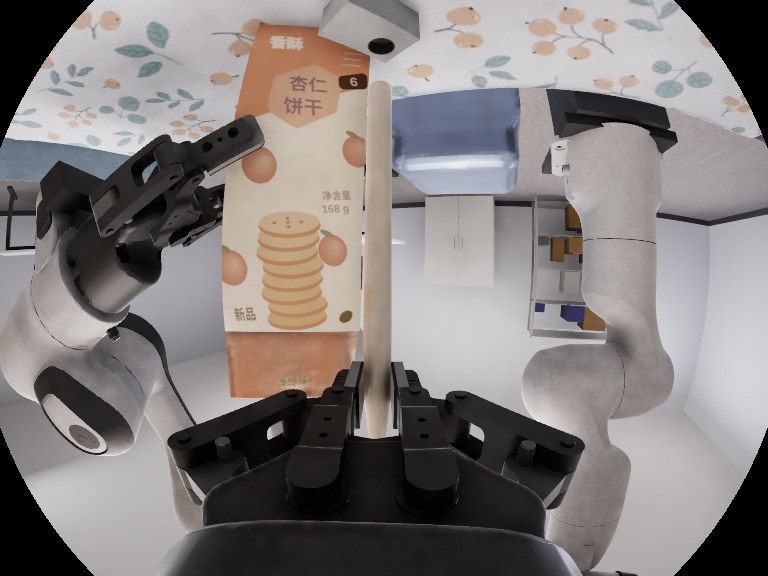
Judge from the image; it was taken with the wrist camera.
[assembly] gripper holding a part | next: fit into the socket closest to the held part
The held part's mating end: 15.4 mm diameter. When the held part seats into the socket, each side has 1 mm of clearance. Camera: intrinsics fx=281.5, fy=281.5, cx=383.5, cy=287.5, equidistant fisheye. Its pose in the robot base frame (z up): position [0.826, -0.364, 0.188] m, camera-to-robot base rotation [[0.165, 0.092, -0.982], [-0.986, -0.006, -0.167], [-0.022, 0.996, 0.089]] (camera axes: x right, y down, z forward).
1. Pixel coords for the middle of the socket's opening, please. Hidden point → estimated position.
(381, 46)

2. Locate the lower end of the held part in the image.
(380, 84)

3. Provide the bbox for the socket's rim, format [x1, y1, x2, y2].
[368, 38, 393, 54]

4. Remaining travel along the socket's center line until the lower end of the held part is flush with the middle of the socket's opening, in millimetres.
34.7 mm

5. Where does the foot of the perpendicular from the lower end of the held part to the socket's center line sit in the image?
(379, 81)

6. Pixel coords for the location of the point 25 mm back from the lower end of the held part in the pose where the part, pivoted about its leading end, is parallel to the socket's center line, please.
(379, 114)

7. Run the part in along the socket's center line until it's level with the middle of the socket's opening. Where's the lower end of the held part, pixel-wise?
(381, 49)

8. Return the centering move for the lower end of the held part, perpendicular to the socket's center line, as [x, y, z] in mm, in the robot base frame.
[3.7, 0.8, 0.0]

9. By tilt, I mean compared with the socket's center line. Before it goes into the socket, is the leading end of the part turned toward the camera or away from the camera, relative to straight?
away

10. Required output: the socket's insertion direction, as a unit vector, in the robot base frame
[0.00, 0.00, -1.00]

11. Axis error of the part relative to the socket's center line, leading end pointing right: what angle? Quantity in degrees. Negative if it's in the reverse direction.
-1

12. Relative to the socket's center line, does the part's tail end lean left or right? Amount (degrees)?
1° right

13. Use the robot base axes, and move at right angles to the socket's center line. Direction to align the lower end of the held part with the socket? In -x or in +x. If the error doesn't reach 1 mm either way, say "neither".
+x

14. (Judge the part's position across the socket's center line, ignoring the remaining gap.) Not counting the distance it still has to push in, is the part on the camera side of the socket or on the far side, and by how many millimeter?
On the far side, 3.7 mm.

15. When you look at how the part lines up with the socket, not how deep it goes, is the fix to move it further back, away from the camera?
No
